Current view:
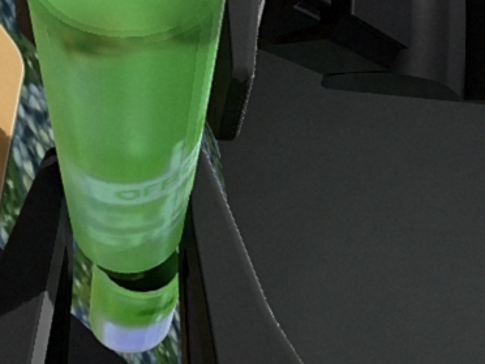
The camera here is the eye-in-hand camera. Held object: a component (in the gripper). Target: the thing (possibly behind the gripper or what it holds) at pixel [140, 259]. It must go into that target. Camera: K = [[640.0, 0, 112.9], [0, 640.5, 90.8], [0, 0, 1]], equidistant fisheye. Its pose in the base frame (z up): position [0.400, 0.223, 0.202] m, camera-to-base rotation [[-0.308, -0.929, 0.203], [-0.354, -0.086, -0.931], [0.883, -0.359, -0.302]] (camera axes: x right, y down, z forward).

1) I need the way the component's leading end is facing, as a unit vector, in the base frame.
[-0.37, -0.82, -0.43]

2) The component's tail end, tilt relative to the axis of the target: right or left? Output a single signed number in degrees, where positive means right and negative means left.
-3

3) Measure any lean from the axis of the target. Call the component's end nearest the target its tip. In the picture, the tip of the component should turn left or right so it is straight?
left

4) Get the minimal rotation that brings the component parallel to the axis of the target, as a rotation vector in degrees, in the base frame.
[9, 3, -13]

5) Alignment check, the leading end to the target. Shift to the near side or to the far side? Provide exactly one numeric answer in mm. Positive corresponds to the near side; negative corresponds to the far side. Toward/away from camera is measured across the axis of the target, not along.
-6

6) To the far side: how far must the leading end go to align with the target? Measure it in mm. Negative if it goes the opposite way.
+6

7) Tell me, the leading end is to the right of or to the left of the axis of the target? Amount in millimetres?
3 mm left

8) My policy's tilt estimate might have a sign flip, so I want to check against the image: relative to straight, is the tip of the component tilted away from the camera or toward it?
The tip is tilted away from the camera.

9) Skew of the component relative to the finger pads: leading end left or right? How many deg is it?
0 degrees

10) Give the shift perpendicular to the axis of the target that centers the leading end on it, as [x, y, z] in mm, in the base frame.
[2.8, -5.1, 3.1]

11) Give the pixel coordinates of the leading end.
(128, 242)

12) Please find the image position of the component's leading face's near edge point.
(122, 280)

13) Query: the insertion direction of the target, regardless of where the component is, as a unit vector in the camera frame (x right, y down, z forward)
[-0.07, 0.77, 0.63]

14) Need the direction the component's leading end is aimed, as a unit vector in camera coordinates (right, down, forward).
[0.02, 0.57, 0.82]

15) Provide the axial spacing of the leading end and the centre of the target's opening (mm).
13

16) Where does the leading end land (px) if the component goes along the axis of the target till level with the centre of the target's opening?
(122, 281)
